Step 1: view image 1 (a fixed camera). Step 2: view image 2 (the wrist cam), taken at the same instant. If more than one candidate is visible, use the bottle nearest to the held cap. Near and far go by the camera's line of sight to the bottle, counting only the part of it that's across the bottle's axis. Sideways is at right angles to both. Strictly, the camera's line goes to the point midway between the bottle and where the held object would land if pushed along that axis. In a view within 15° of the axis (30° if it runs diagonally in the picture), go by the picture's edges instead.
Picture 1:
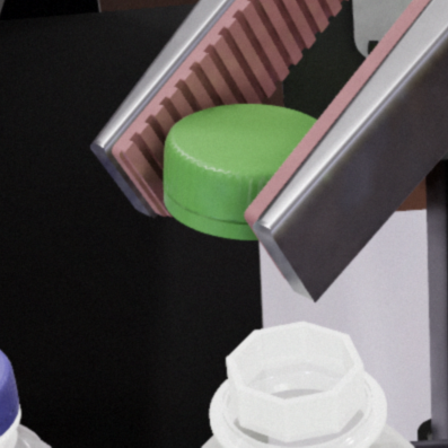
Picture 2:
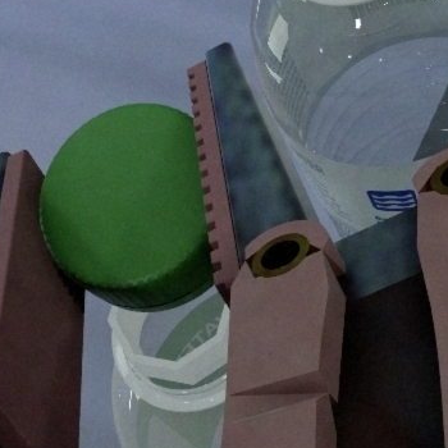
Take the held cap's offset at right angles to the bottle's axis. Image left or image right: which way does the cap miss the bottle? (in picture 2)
Image right
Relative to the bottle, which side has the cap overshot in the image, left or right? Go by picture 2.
Right
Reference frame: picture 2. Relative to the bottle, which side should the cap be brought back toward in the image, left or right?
Left
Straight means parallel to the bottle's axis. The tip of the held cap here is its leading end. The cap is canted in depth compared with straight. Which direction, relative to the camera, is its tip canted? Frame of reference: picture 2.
Away from the camera
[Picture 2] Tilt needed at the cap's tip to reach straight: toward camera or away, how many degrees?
Toward, 6°
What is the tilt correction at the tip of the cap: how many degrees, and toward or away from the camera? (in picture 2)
6° toward the camera
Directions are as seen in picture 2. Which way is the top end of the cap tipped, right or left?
It's tipped left.
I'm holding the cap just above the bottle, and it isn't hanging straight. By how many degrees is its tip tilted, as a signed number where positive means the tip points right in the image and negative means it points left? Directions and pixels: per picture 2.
5°
